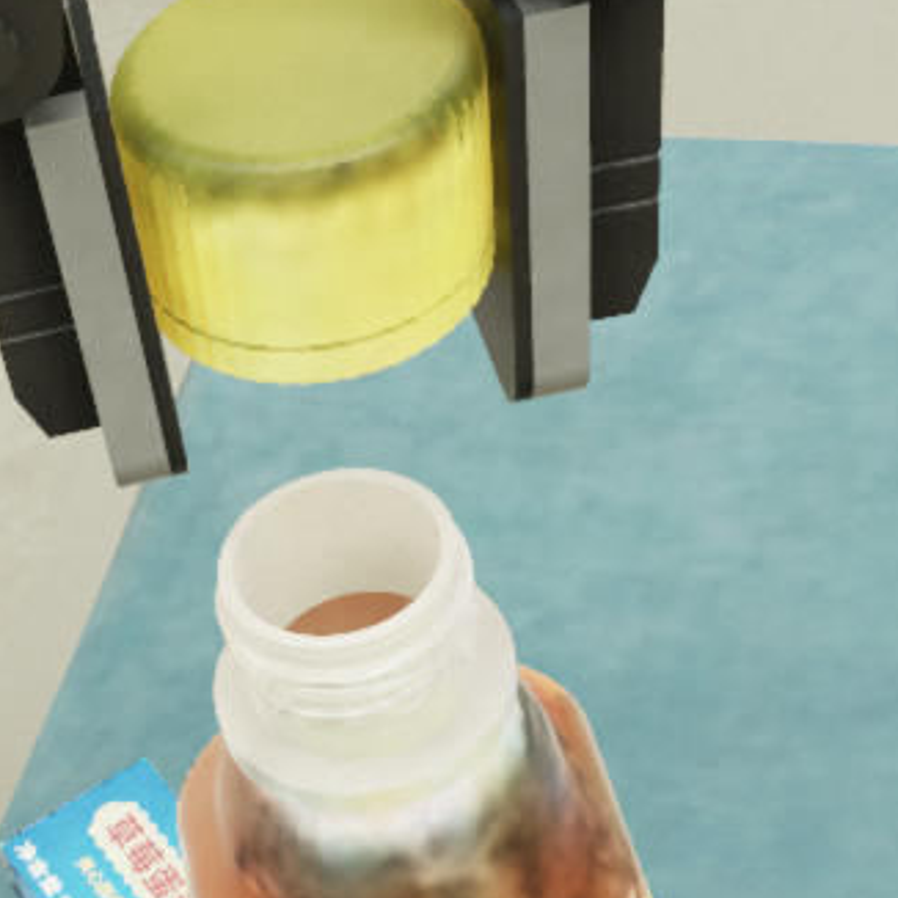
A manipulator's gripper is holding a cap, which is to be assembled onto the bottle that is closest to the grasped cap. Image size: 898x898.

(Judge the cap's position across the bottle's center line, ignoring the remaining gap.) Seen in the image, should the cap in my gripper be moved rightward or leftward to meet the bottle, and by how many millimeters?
Leftward, 3.8 mm
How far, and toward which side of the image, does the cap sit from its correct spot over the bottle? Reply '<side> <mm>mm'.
right 3.8mm
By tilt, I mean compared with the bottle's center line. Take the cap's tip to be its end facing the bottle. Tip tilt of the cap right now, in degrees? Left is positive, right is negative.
+3°
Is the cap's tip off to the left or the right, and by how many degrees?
The left, 3°
